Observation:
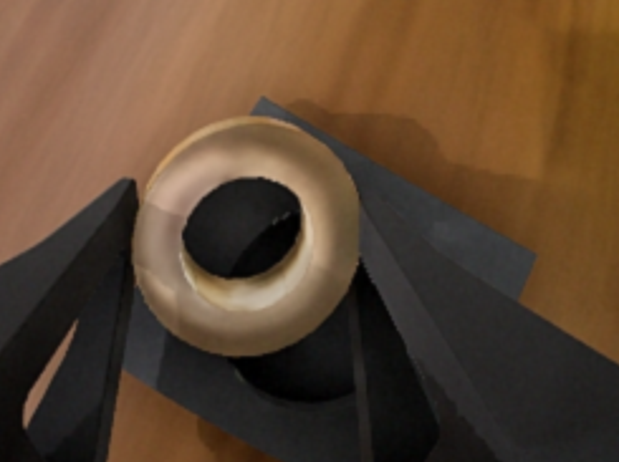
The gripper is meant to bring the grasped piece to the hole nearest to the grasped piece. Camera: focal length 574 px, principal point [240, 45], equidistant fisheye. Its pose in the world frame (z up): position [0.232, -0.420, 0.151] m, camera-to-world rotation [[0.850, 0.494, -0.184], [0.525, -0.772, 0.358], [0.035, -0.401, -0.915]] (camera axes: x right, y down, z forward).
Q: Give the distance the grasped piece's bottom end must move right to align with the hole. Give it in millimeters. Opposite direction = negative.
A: 20.2
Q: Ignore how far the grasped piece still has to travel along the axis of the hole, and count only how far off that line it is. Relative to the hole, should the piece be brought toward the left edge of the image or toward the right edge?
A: It should be brought toward the right edge.
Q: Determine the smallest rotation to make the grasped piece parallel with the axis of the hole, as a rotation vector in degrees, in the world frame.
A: [-18, -7, 0]
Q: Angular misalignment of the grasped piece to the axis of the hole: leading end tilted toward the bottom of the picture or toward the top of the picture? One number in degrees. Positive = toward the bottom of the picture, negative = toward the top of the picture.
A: -20
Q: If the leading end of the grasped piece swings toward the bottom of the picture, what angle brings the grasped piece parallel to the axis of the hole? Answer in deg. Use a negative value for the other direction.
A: 20
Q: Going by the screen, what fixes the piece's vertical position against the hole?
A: Bring it lower
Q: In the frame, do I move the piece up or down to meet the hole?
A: down
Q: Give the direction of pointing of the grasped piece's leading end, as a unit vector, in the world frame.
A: [-0.13, 0.32, -0.94]
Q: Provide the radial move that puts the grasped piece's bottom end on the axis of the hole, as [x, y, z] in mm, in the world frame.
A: [27.2, -5.5, 0.0]
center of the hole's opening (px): [327, 307]
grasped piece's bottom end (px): [240, 222]
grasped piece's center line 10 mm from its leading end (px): [239, 234]
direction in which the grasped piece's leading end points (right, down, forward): [0.03, 0.07, 1.00]
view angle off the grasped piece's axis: 14°
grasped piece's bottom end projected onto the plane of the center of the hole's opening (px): [238, 227]
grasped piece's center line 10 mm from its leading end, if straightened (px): [242, 217]
